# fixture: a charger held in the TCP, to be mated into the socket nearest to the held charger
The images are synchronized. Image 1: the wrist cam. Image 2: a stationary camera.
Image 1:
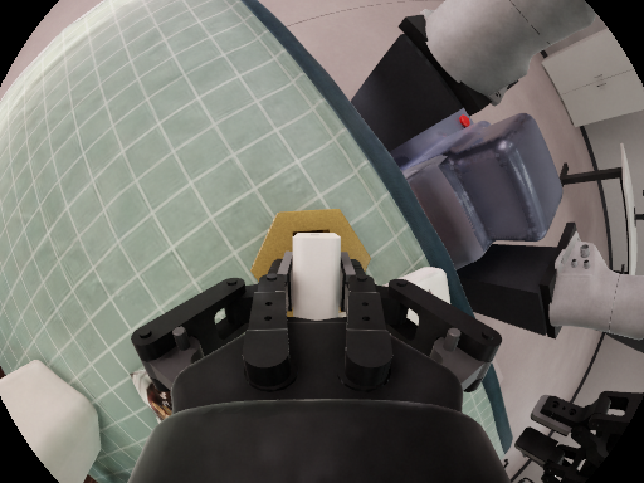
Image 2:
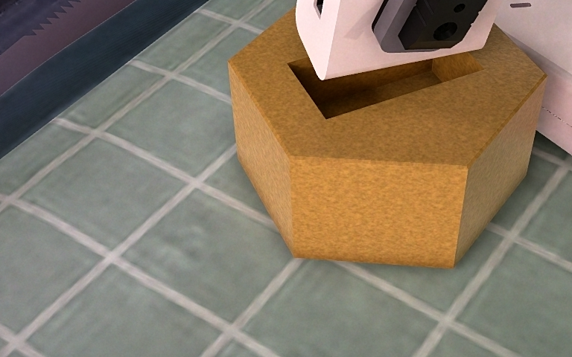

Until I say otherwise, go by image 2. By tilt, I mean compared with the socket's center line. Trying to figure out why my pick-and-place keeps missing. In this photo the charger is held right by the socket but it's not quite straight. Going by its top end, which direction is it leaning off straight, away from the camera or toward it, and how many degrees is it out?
Toward the camera, 9.4°
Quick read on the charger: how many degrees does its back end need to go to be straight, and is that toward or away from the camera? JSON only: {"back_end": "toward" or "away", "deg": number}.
{"back_end": "away", "deg": 9.4}
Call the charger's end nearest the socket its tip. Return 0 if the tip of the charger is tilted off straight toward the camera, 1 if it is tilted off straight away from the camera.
1
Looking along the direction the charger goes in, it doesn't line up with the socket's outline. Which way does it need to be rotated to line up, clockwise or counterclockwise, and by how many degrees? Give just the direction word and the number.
counterclockwise 4.4
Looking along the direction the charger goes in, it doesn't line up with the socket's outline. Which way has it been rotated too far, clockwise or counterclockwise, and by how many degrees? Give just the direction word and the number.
clockwise 4.4
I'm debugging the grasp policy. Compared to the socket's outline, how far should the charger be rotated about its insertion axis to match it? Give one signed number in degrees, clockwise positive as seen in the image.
-4.4°
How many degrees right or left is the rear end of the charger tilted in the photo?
8.4° right.
